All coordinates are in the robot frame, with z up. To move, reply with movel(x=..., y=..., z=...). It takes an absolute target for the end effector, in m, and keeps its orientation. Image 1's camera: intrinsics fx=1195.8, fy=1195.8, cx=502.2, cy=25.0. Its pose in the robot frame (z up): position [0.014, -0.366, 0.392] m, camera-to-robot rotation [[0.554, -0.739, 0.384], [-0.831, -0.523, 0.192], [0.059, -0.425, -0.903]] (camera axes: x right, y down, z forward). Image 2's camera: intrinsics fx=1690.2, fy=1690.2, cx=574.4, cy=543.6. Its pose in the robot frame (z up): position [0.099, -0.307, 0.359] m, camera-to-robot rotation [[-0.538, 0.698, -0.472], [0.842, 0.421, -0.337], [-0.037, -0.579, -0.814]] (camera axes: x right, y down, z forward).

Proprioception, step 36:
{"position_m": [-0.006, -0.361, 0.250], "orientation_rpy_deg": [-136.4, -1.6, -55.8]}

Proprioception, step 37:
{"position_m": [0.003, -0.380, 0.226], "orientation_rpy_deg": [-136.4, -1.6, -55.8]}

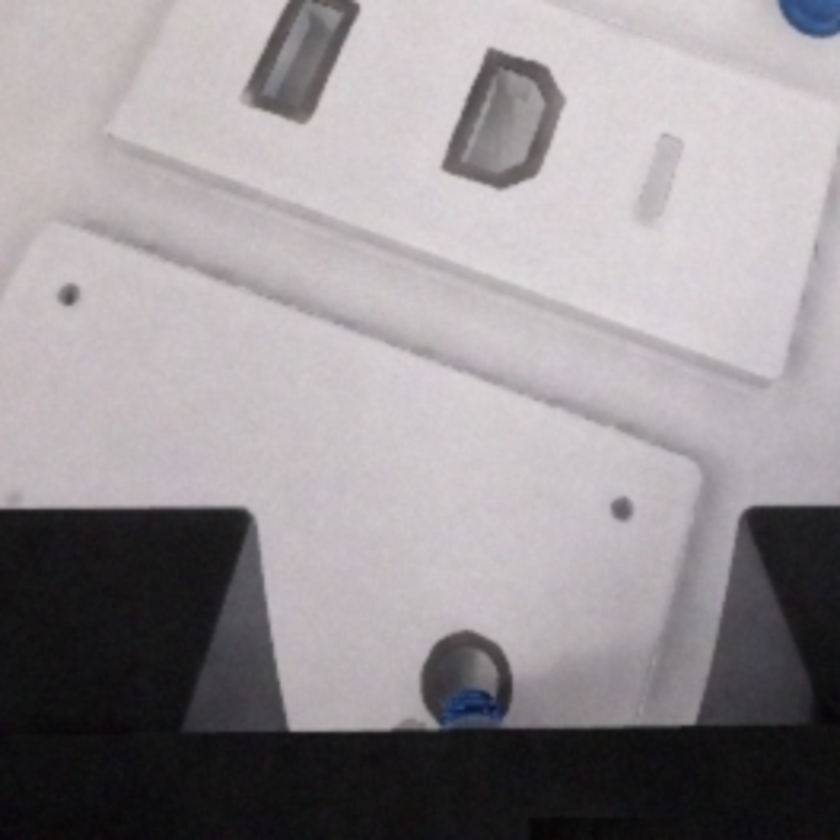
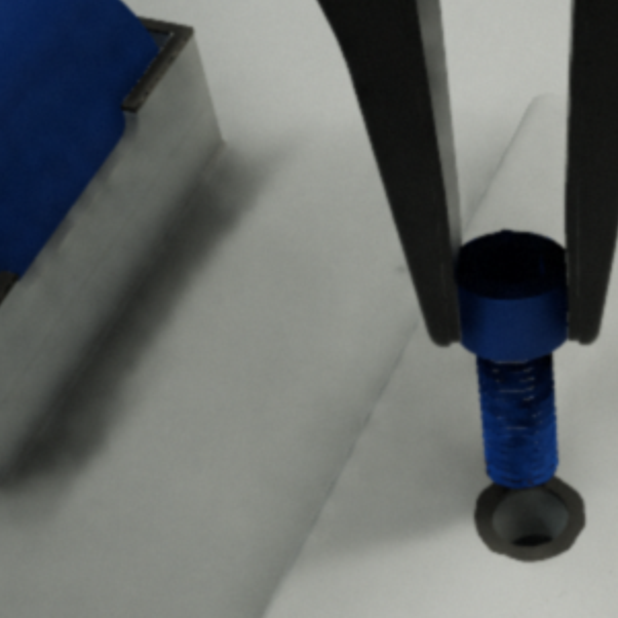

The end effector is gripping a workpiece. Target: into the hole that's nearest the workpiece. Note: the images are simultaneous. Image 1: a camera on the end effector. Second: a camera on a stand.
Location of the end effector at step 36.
[-0.006, -0.361, 0.250]

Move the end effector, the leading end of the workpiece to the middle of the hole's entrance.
movel(x=0.006, y=-0.377, z=0.223)

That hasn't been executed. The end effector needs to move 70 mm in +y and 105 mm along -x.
movel(x=-0.102, y=-0.310, z=0.226)
